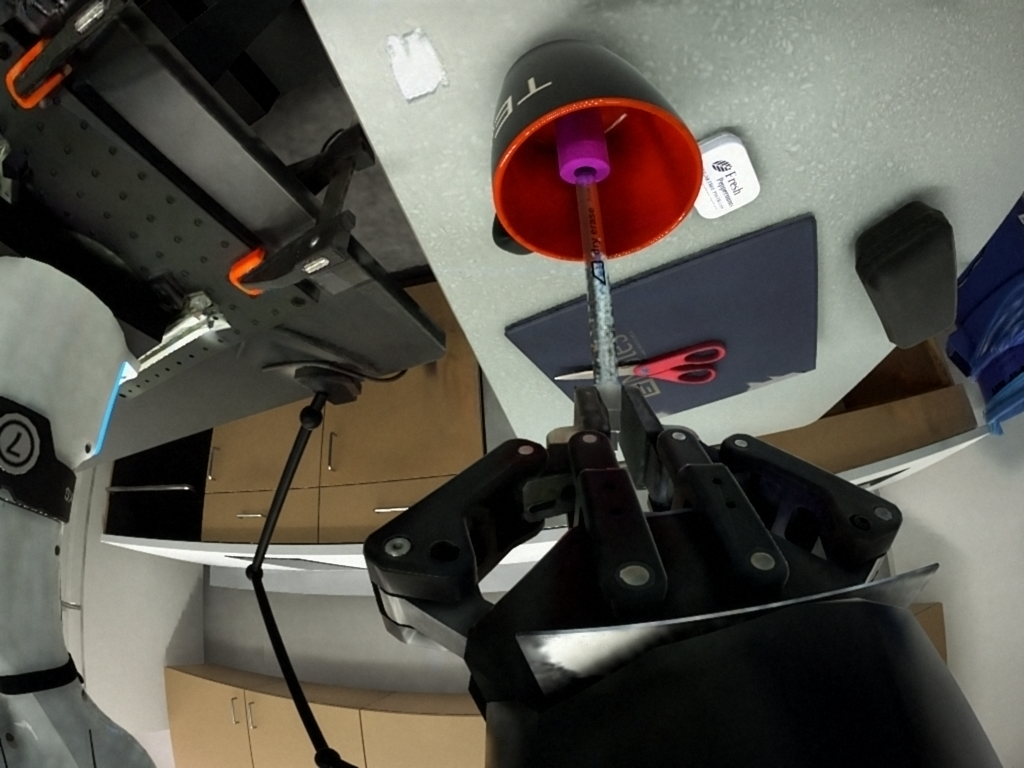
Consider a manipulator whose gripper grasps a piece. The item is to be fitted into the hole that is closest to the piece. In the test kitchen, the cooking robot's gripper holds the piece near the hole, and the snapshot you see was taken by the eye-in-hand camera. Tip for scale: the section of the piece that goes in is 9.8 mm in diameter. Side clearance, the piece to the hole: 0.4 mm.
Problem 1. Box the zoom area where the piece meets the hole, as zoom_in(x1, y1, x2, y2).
zoom_in(520, 130, 630, 240)
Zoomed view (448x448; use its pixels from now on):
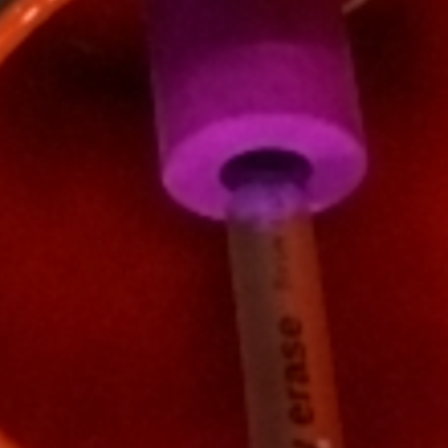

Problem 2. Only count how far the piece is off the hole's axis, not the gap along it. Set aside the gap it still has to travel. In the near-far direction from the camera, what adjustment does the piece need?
Move it nearer the camera.

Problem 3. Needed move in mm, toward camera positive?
2 mm

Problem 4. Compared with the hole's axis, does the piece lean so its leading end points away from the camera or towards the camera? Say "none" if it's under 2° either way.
Away

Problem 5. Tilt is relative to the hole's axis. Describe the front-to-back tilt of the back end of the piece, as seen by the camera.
Leaning toward the camera
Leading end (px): (266, 202)
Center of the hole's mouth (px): (265, 172)
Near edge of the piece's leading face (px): (263, 175)
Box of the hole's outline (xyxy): [218, 148, 312, 196]
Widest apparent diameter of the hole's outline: 94 px
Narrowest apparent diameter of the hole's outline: 48 px
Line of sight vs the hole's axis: 59°
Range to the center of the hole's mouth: 21.7 cm
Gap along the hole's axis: 3 mm
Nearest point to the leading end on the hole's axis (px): (267, 191)
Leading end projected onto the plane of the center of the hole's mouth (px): (264, 183)
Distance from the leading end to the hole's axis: 3 mm
